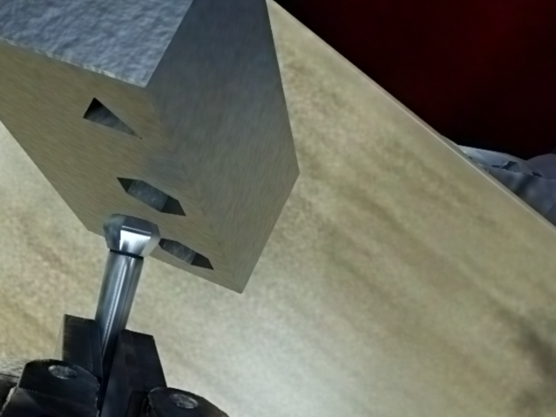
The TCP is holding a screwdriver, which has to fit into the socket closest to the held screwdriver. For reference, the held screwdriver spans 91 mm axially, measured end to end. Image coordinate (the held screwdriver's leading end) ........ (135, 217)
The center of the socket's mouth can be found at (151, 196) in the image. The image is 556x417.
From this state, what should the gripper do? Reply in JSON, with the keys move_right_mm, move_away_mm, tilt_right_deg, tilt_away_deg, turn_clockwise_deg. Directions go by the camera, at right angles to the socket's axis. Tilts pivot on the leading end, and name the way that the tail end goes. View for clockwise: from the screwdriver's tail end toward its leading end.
{"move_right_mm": 0.9, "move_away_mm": 4.8, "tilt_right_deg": -14, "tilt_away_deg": -10, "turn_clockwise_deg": 0}
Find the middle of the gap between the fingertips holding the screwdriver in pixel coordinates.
(96, 374)
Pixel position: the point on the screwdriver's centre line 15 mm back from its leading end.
(118, 289)
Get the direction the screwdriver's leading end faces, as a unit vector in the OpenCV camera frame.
[0.23, -0.97, 0.08]
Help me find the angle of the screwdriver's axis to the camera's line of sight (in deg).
86.4°
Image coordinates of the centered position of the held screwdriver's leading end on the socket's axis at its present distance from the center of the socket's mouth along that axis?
(136, 224)
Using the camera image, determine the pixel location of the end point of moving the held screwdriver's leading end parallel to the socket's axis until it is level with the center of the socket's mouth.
(150, 189)
